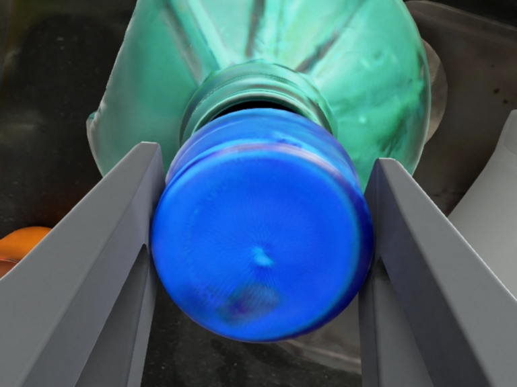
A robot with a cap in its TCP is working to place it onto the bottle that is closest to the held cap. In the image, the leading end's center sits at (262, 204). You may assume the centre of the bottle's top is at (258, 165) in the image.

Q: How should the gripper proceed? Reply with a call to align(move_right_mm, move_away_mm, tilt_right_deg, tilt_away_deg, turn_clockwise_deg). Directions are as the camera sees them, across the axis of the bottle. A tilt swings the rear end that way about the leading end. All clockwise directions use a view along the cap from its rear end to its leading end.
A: align(-0.6, -5.6, 0, 0, 0)
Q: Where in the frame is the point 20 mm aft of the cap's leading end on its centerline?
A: (262, 250)
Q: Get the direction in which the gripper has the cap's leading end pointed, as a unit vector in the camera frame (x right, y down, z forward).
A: [0.00, -0.31, 0.95]
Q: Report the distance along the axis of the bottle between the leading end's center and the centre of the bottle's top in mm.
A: 5.5 mm
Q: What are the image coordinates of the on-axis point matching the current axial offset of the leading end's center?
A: (258, 174)
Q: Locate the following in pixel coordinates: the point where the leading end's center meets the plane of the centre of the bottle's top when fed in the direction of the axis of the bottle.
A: (261, 194)
